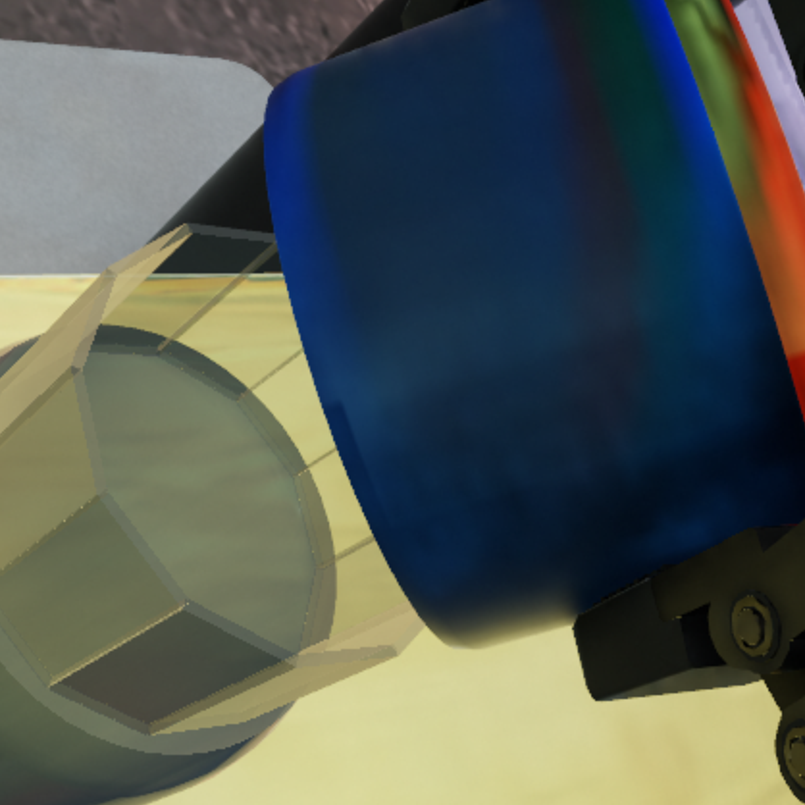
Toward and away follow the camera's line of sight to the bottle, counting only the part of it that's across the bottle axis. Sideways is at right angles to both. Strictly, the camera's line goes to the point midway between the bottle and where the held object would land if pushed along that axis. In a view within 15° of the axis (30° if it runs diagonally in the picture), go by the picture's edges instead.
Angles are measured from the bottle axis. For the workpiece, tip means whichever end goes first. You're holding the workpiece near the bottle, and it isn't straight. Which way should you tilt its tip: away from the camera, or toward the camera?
away

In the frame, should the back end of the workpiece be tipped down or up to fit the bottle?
up

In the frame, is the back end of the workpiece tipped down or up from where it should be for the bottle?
down

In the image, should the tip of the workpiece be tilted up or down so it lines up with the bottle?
down
